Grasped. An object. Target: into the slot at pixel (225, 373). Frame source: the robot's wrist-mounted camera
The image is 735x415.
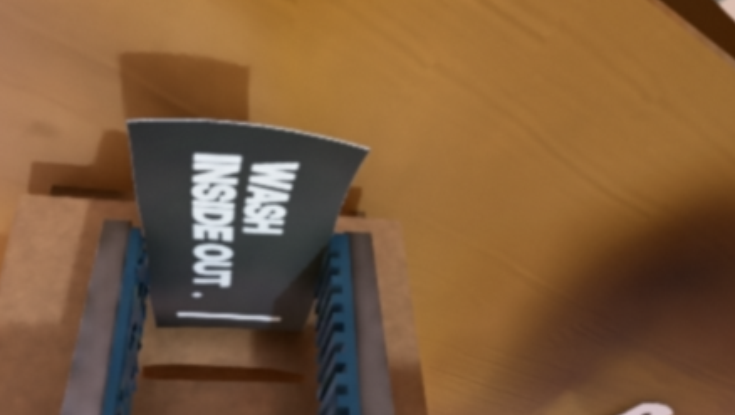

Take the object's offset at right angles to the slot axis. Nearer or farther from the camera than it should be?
farther
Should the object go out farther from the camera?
No
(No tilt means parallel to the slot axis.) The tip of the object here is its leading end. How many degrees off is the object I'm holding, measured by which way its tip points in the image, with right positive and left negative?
3.7°
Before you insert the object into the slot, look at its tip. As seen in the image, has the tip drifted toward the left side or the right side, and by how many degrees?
The right side, 3.7 degrees
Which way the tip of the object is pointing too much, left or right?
It points too much to the right.
